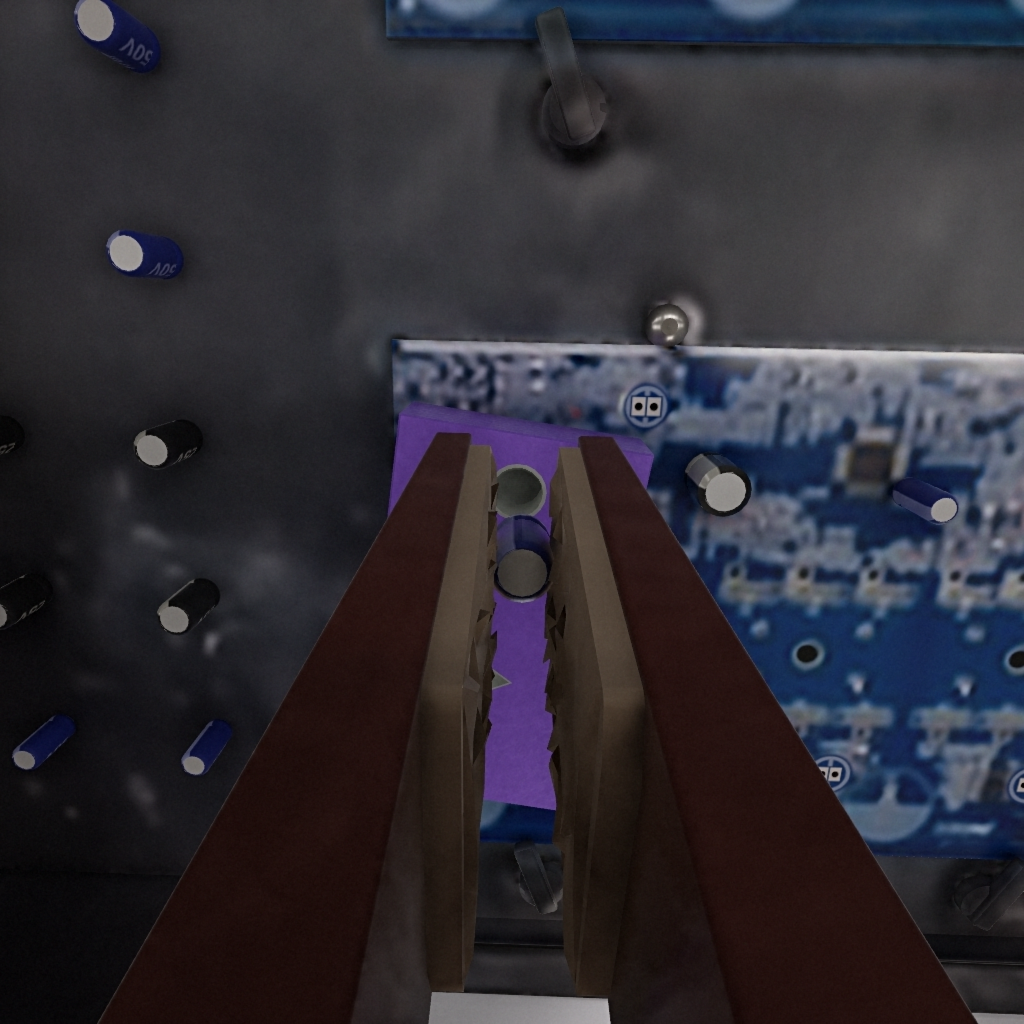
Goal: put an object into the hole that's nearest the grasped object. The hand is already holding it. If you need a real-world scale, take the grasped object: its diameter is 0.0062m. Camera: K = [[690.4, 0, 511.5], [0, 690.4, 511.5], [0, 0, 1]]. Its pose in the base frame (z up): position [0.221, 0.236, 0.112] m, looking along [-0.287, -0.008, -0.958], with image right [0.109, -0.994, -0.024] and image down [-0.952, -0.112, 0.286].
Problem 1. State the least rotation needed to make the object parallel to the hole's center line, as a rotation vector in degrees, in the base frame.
[-1, -3, 0]
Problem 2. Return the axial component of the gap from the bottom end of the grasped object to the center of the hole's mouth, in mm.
26.4
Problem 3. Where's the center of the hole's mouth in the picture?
[517, 492]
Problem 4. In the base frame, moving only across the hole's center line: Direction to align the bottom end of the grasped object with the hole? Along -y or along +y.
+y
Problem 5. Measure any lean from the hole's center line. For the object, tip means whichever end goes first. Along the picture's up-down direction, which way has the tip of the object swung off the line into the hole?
Downward
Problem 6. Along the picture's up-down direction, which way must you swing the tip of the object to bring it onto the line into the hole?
Upward
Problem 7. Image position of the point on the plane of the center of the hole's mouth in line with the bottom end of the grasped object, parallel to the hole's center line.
[523, 481]
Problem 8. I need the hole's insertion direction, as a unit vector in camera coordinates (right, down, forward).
[0.02, -0.29, 0.96]
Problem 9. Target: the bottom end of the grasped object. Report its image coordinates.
[521, 540]
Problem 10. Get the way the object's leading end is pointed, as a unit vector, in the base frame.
[-0.05, 0.02, -1.00]
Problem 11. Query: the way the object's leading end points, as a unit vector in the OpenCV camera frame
[0.00, -0.24, 0.97]
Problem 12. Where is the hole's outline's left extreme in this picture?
[491, 492]
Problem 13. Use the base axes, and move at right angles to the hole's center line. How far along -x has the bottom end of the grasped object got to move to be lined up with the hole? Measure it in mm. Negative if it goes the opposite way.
1.8
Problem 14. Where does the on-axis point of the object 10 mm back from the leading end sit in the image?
[522, 570]
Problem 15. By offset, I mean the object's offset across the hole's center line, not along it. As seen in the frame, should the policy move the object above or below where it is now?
Below
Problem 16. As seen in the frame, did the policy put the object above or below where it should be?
Above
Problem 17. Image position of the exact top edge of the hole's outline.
[517, 467]
